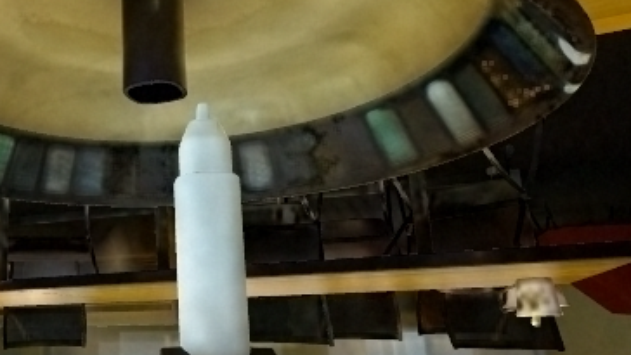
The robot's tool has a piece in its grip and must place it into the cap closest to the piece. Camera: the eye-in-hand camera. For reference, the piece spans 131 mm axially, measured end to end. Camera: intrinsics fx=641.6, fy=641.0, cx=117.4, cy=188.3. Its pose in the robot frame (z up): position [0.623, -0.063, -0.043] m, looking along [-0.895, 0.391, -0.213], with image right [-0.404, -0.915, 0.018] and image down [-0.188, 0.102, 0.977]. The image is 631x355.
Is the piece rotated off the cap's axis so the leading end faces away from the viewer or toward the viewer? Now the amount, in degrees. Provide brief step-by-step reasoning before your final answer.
If it were straight, the piece would be seen about 70° from end-on
It's seen about 63° from end-on
Its tail end leans 70 - 63 = 7° toward the viewer, so its leading end points away from the viewer
=> 7 degrees away
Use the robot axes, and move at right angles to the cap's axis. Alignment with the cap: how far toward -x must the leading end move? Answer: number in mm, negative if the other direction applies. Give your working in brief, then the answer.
Move to the right ≈ -13.7 mm, along [-0.30, -0.95, 0.00]
Move away from the viewer ≈ -4.4 mm, along [-0.95, 0.30, 0.00]
x: -13.7 × -0.3 + -4.4 × -0.95 = 8.3 mm
=> -8.3
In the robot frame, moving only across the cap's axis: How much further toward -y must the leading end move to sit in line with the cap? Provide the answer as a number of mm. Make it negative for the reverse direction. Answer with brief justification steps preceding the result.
Move to the right ≈ -13.7 mm, along [-0.30, -0.95, 0.00]
Move away from the viewer ≈ -4.4 mm, along [-0.95, 0.30, 0.00]
y: -13.7 × -0.95 + -4.4 × 0.3 = 11.7 mm
=> -11.7
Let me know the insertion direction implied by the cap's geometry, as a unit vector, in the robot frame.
[0.00, 0.00, -1.00]
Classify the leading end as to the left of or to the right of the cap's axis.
Right
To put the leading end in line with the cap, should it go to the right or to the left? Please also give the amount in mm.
13.7 mm left
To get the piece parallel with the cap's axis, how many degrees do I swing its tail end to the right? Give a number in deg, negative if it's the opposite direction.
0
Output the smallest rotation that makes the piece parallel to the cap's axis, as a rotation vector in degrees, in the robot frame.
[-2, -7, 0]
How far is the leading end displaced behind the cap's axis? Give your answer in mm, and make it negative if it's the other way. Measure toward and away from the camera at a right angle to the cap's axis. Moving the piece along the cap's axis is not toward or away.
4.4
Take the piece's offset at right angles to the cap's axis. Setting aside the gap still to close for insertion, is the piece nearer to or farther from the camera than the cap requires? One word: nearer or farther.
farther
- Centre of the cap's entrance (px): (155, 93)
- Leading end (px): (202, 103)
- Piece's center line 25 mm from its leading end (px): (206, 182)
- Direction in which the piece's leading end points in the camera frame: [0.00, -0.94, 0.34]
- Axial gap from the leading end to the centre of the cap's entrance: 2.5 mm
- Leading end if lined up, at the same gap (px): (155, 101)
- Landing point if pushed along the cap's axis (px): (201, 95)
